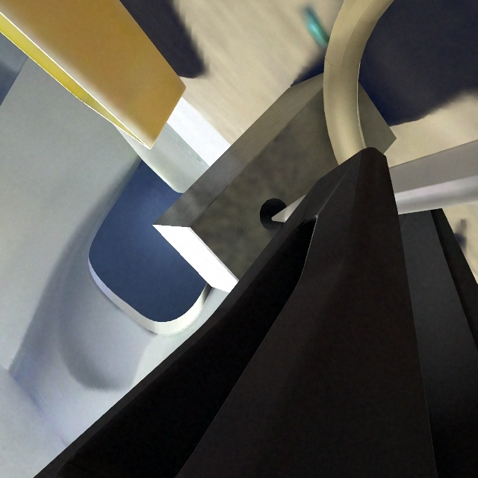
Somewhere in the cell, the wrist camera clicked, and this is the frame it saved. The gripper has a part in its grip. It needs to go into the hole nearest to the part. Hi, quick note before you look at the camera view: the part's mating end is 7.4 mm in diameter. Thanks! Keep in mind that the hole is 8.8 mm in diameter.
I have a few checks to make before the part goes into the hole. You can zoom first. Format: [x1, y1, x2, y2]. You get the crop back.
[220, 170, 320, 270]
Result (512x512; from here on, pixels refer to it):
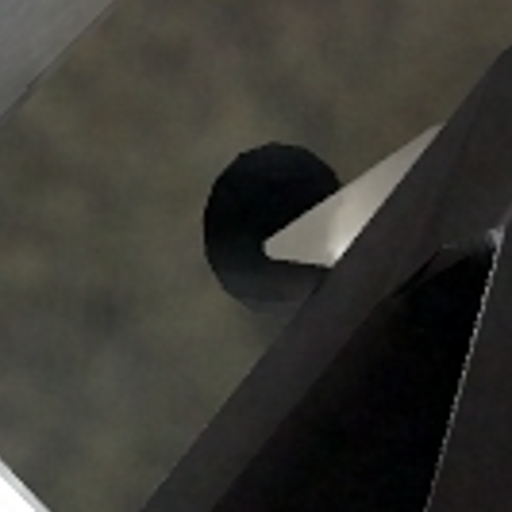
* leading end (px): [273, 247]
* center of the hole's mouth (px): [279, 229]
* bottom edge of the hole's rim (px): [277, 316]
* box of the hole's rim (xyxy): [203, 143, 352, 314]
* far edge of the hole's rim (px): [354, 230]
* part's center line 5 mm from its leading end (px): [319, 237]
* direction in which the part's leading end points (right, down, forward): [-0.36, 0.06, 0.93]
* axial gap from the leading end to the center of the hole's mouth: 2.9 mm
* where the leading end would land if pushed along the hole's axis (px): [244, 247]
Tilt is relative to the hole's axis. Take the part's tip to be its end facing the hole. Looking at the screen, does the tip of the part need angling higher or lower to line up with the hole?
Higher
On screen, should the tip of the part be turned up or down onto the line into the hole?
up
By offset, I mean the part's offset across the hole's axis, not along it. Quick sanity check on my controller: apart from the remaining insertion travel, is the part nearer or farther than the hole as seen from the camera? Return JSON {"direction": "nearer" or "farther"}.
{"direction": "nearer"}
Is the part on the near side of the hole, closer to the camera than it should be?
Yes
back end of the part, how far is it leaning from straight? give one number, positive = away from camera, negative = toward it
-5°
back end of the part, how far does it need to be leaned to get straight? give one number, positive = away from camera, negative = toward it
+5°
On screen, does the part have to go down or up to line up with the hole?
Up
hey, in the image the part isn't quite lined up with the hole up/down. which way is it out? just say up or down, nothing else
down
